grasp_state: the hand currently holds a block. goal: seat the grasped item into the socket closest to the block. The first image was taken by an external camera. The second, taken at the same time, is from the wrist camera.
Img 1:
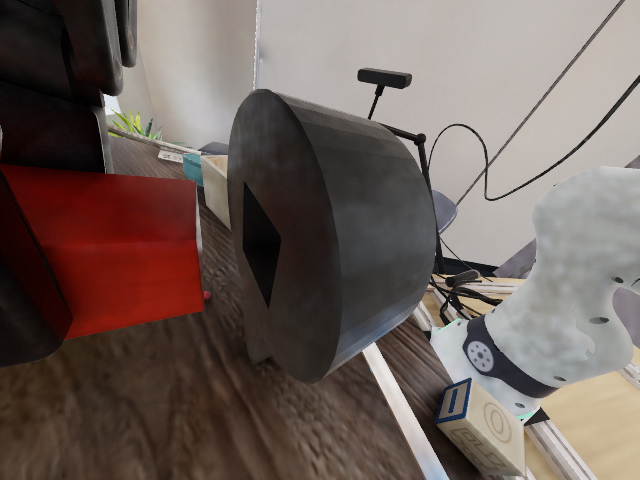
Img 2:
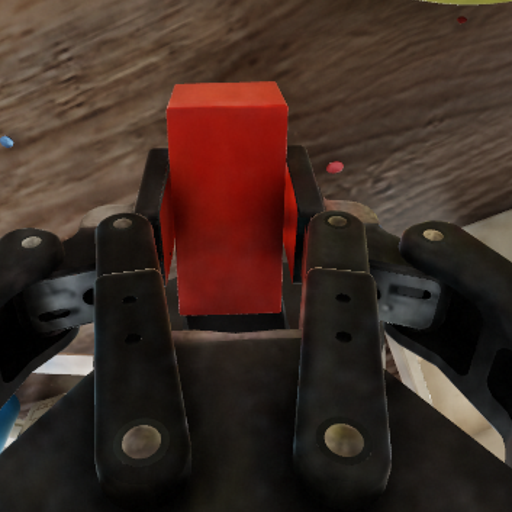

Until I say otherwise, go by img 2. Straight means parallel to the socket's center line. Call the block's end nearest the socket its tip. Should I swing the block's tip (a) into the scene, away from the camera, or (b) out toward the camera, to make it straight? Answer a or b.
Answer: b
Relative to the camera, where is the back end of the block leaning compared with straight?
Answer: Toward the camera
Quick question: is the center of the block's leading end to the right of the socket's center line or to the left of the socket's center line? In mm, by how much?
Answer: 0.1 mm right
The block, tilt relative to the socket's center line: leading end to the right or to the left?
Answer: left
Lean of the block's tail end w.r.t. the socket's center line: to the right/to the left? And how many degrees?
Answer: 7 degrees right
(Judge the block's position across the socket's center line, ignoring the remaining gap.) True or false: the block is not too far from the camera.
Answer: True
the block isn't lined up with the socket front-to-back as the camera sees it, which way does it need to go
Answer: back, away from the camera
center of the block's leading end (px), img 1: (200, 244)
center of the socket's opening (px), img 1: (256, 245)
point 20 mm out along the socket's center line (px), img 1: (192, 256)
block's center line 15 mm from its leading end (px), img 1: (134, 248)
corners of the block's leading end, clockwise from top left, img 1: (196, 178), (202, 247), (205, 311), (196, 239)
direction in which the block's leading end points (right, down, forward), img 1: [0.86, -0.06, 0.51]
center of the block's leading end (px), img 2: (229, 288)
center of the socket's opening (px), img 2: (234, 328)
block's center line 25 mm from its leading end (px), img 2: (227, 214)
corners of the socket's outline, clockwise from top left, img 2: (184, 306), (281, 293), (296, 354), (179, 368)
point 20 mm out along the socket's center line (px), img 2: (226, 274)
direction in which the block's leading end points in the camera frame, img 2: [0.03, 0.90, 0.44]
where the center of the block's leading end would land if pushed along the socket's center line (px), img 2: (236, 335)
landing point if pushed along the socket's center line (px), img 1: (256, 236)
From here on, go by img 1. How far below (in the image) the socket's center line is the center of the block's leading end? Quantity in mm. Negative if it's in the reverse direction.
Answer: -3.2
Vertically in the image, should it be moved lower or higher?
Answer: Lower
